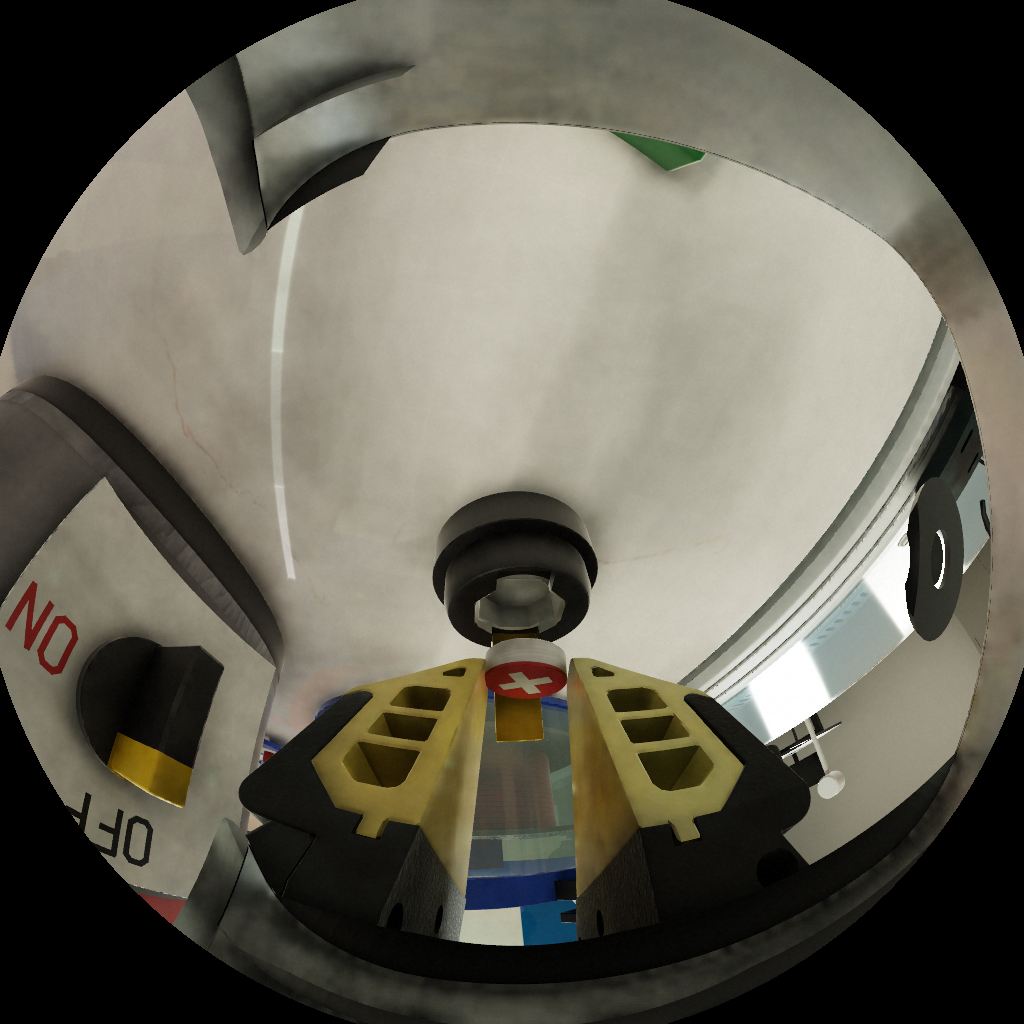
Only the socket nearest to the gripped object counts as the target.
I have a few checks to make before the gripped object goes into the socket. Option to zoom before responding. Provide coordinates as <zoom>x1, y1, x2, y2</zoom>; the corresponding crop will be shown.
<zoom>450, 540, 650, 740</zoom>
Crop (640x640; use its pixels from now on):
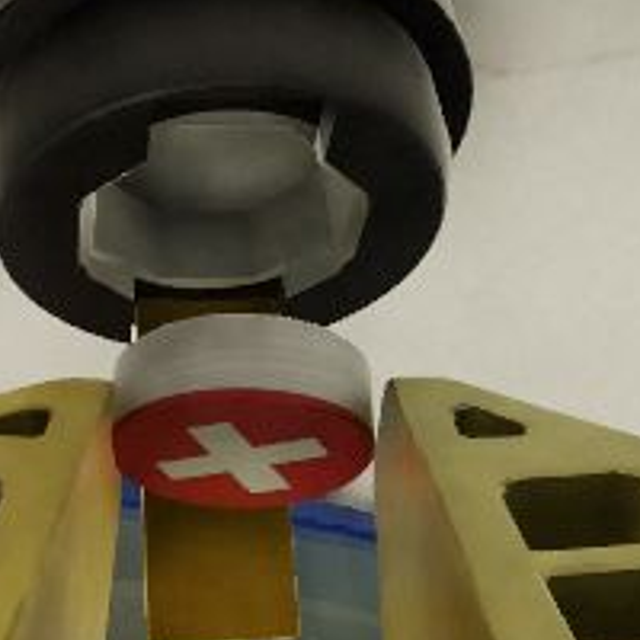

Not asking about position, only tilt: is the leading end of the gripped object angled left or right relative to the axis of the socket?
right

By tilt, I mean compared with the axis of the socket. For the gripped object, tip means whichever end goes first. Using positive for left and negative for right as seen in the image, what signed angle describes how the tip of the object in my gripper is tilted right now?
-6°

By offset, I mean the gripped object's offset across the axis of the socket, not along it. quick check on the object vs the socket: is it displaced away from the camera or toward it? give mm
away from the camera, 5 mm

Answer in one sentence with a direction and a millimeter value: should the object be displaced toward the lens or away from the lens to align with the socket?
It should be displaced 5 mm toward the lens.

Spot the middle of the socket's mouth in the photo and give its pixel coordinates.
[224, 225]

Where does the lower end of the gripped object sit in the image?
[242, 377]

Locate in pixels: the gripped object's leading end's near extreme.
[234, 310]

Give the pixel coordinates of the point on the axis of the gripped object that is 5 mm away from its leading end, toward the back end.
[241, 428]

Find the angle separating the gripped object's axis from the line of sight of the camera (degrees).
61°

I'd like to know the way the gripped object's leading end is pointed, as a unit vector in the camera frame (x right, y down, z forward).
[0.03, -0.62, 0.78]

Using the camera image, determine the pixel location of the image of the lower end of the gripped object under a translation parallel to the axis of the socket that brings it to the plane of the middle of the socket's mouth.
[228, 256]

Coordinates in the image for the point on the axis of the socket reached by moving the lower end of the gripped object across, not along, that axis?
[238, 349]
